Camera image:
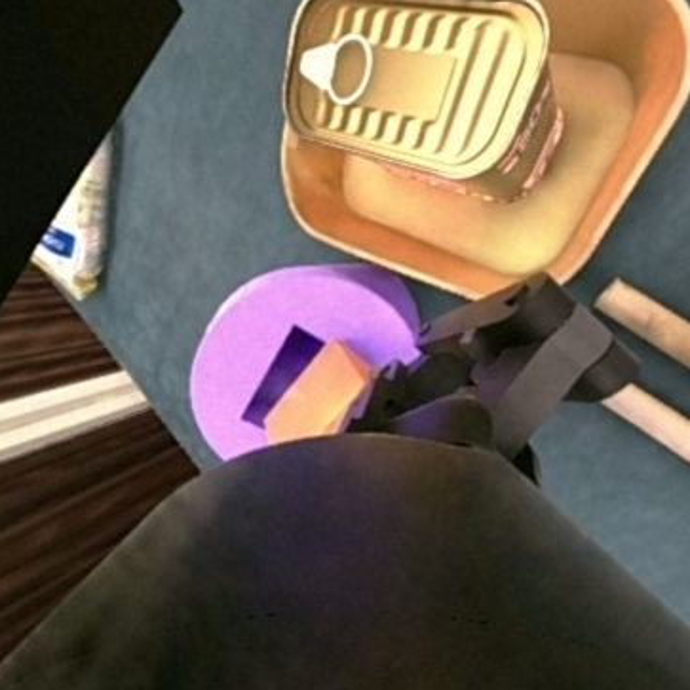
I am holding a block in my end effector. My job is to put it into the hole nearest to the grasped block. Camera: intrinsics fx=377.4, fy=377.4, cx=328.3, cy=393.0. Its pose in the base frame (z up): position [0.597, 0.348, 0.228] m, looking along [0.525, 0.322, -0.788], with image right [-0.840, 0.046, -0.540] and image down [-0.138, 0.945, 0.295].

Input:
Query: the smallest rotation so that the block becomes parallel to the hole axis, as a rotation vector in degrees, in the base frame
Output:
[2, 6, 1]
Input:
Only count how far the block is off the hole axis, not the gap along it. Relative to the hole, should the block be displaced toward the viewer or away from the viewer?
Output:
Toward the viewer
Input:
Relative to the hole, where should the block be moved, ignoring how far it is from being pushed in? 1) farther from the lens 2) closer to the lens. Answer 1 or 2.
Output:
2
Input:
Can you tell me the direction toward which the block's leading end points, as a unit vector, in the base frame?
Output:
[0.72, -0.14, -0.67]
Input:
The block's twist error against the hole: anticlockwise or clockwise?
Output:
The twist error is clockwise.
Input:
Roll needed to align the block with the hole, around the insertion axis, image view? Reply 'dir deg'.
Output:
ccw 10
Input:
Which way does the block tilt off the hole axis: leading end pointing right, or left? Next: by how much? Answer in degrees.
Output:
left, 5°
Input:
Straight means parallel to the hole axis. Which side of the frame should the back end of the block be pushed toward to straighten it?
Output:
Left
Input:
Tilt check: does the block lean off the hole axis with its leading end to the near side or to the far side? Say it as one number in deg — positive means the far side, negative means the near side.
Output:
-3
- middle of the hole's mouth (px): (311, 396)
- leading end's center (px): (335, 404)
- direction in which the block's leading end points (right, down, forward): [-0.25, -0.43, 0.87]
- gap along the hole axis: 7.1 mm
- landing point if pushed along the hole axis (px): (332, 398)
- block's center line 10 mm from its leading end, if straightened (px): (338, 414)
